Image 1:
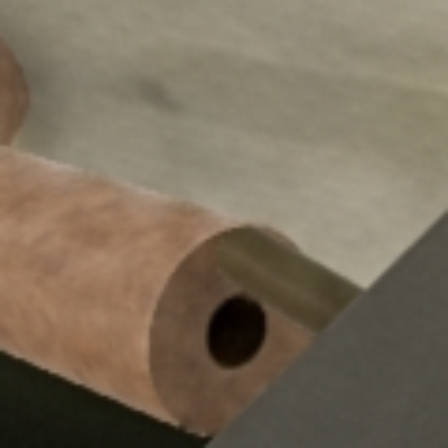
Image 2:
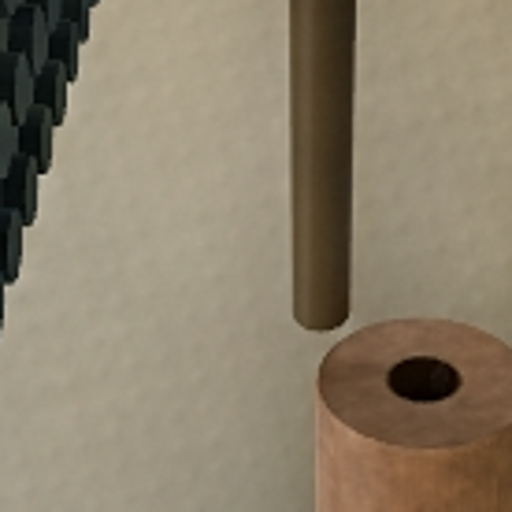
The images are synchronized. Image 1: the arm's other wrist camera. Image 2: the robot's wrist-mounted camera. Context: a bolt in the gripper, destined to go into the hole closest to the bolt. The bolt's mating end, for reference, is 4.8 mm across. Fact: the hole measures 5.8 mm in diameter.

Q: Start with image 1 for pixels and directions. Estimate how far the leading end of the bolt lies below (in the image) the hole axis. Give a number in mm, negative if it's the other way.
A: -5.9
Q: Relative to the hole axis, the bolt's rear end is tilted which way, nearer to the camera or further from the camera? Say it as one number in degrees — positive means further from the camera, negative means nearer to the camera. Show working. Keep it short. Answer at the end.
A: If it were straight, the bolt would be seen about 40° from end-on
It's seen about 37° from end-on
Its rear end leans 40 - 37 = 3° nearer to the camera, so its leading end points further from the camera
=> -3
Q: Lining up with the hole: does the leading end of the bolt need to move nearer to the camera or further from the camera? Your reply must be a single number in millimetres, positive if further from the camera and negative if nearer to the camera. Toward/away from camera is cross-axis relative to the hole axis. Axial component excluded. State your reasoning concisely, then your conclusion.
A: Image 1: leading end at x=240, y=253, hole at x=237, y=331
Image 2: leading end at x=321, y=314, hole at x=423, y=379
Let g be the gap along the axis, d the offset away from image 1's camera, and s the offset downward in image 1
s ≈ -5.9 mm
In image 1 it looks -1.9 mm out along the axis: 0.65 g + 0.76 d + 0.02 s = -1.9
In image 2 it looks -8.5 mm across the axis (right is positive): 0.86 d + 0.51 s = -8.5
Solving: g = 4.7 mm, d = -6.4 mm
=> 6.4
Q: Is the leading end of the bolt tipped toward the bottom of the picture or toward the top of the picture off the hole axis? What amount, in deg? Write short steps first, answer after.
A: Leading end at x=240, y=253
10 mm back along its center line: x=310, y=294
If it were straight, that would be at x=323, y=279
The difference has a component of 18.6 px toward the bottom of the picture
At about 13.62 px/mm, that's 18.6 / 13.62 = 1.4 mm
Its rear end leans asin(1.4 / 10) = 8° that way, so its leading end points toward the top of the picture
=> 8° up
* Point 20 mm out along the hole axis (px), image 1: x=402, y=391
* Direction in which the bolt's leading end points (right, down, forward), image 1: [-0.60, -0.25, 0.76]
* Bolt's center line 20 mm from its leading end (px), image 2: x=322, y=118
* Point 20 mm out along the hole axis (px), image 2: x=430, y=167
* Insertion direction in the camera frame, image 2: [-0.02, 0.89, 0.46]
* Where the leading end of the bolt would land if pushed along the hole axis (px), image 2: x=321, y=362
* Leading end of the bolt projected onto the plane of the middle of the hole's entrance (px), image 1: x=203, y=241
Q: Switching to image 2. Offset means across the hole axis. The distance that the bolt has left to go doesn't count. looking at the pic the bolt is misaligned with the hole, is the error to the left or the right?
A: to the left
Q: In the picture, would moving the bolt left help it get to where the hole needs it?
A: No
